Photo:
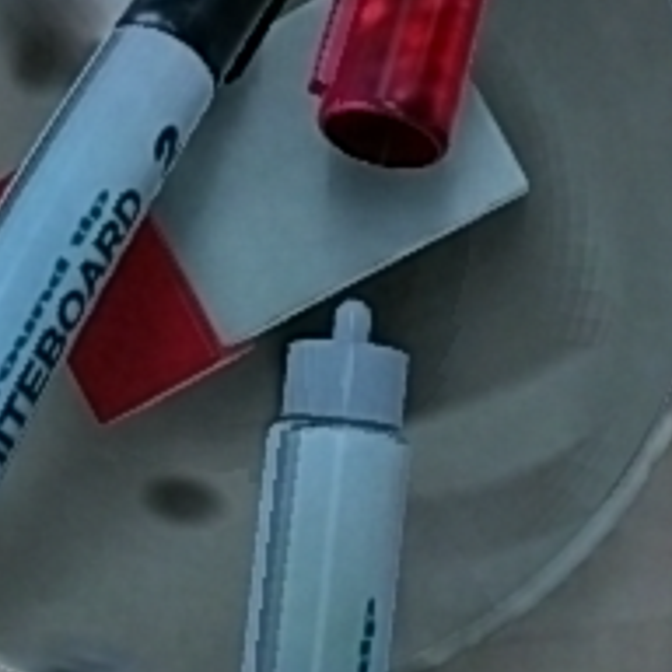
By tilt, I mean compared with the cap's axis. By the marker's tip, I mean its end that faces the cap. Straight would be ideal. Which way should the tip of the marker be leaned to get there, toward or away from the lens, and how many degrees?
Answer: Away from the lens, 4.1°
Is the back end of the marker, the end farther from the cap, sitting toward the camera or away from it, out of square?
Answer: Away from it
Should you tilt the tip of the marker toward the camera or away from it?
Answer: away
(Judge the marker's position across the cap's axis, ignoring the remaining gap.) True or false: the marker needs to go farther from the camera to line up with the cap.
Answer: True
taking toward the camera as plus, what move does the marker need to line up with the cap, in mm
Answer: -7.1 mm
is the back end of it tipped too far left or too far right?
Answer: right
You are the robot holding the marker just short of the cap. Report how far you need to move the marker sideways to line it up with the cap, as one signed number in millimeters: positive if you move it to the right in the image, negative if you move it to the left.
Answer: -1.6 mm
